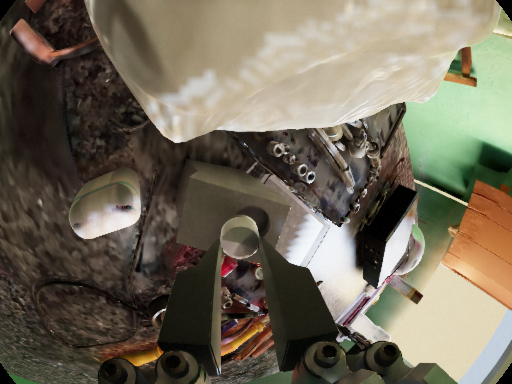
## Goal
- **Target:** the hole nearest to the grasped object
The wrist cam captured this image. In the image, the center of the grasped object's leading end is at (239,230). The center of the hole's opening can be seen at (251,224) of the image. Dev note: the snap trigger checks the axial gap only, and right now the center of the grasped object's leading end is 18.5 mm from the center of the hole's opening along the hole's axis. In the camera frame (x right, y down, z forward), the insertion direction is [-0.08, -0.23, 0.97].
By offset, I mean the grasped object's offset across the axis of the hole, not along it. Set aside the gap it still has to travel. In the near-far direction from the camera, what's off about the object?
It's too near the camera.

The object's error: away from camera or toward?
Toward the camera.
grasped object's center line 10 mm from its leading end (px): (240,240)
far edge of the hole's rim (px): (252,241)
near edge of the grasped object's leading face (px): (237,214)
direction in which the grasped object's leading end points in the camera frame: [-0.10, -0.30, 0.95]
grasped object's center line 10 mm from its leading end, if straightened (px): (239,239)
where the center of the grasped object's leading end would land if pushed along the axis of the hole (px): (239,218)
